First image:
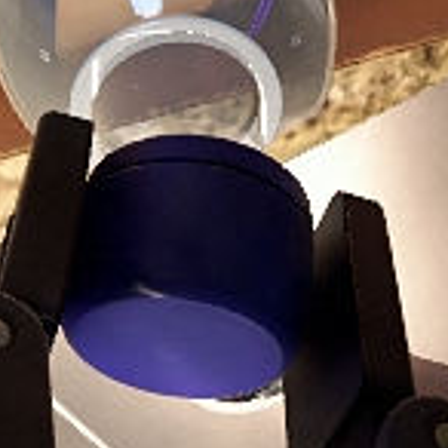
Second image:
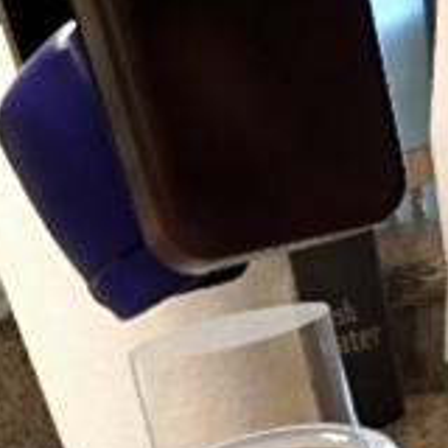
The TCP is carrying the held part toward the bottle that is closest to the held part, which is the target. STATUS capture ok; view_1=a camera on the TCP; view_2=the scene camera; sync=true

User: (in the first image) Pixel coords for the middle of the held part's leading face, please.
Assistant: [198, 204]

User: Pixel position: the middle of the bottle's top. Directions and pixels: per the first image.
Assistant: [188, 186]

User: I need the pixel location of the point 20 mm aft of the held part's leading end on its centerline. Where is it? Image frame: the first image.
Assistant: [179, 337]

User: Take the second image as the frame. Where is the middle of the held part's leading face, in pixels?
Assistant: [234, 249]

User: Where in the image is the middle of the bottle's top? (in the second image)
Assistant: [227, 328]

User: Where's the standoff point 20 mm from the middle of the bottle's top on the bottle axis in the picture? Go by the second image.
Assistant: [178, 132]

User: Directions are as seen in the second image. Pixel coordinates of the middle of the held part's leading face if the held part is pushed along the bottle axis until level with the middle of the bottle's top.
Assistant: [251, 321]

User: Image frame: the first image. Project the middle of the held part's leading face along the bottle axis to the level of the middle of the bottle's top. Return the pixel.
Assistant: [192, 168]

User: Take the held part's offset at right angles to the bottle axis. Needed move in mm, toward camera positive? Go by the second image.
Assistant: 1.5 mm

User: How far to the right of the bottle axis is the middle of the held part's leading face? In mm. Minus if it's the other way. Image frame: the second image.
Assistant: 2.8

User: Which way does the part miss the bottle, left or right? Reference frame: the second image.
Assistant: right

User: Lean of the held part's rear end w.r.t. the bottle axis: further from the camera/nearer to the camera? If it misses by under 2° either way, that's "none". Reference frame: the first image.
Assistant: Further
